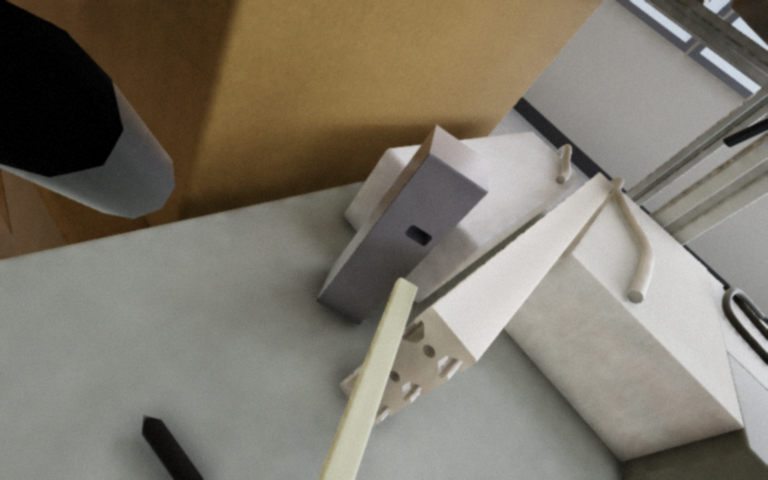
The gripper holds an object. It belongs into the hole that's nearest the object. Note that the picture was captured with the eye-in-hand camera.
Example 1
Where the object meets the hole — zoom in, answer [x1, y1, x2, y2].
[350, 200, 530, 380]
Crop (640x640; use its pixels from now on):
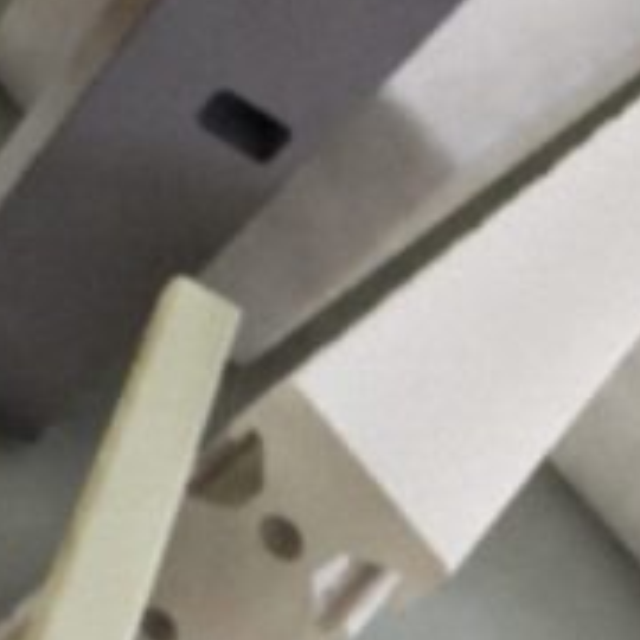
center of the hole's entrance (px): (243, 126)
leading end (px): (203, 298)
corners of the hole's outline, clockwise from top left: (221, 85), (297, 132), (265, 166), (190, 120)
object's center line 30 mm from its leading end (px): (115, 540)
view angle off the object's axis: 48°
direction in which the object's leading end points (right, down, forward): [0.30, -0.61, 0.73]
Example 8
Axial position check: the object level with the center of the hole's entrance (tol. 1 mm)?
no
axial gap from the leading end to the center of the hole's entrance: 21.4 mm
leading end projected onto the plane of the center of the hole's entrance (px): (230, 171)
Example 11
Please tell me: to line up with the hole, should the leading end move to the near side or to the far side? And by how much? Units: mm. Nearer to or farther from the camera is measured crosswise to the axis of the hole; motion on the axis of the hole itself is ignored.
near side, 6.7 mm
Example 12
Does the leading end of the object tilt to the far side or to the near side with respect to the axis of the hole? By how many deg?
near side, 3°
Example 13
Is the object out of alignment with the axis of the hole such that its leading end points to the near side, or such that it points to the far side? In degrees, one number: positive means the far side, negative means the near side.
-3
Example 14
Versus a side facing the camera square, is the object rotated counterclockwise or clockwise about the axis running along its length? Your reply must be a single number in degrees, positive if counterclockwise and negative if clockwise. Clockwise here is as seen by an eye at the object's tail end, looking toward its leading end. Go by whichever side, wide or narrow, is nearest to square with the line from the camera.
-14
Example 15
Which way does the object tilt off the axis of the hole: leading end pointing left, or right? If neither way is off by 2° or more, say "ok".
right
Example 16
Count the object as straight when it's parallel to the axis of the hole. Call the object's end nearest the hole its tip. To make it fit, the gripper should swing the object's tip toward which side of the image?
Left
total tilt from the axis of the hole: 7°
